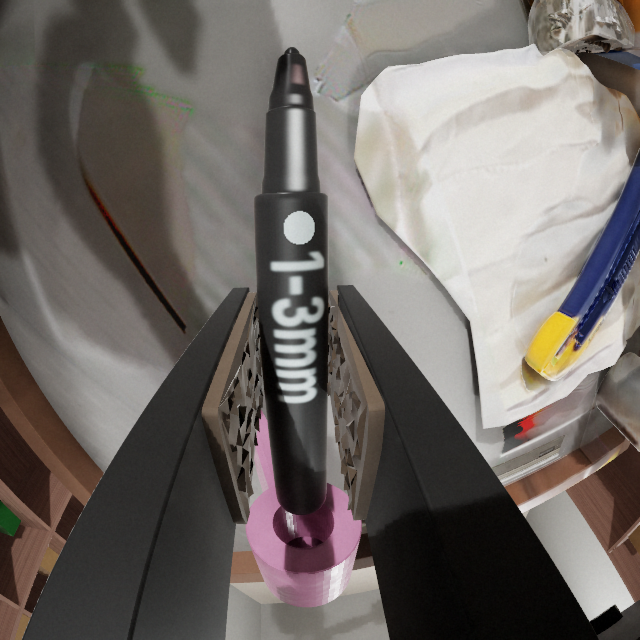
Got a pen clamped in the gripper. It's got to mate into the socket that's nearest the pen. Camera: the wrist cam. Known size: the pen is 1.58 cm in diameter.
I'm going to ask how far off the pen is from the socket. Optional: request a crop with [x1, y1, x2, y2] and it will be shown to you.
[150, 340, 400, 590]
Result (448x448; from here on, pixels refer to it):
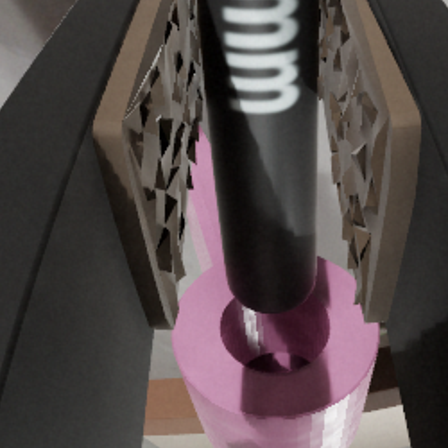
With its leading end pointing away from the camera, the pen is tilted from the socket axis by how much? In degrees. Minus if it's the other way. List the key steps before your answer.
Leading end at (271, 284)
50 mm back along its center line: (259, 36)
If it were straight, that would be at (260, 57)
The difference has a component of 22.8 px away from the camera
At about 4.2 px/mm, that's 22.8 / 4.2 = 5.4 mm
Its back end leans asin(5.4 / 50) = 6° that way, so its leading end points towards the camera
=> -6
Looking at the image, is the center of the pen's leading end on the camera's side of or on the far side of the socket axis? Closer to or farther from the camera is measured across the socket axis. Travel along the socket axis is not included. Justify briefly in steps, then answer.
Leading end at (271, 284), socket at (274, 325)
Gap along the axis ≈ 2.6 mm
Pushed straight in, it lands at (272, 292)
Its miss has a component of 33.9 px away from the camera
Scale that way ≈ 4.55 px/mm
Offset = 33.9 / 4.55 = 7.5 mm
=> Far side
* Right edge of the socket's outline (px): (330, 322)
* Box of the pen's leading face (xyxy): [229, 254, 314, 317]
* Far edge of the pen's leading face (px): (270, 254)
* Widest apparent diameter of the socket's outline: 111 px
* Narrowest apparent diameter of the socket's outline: 90 px
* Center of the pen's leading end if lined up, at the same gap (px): (274, 318)
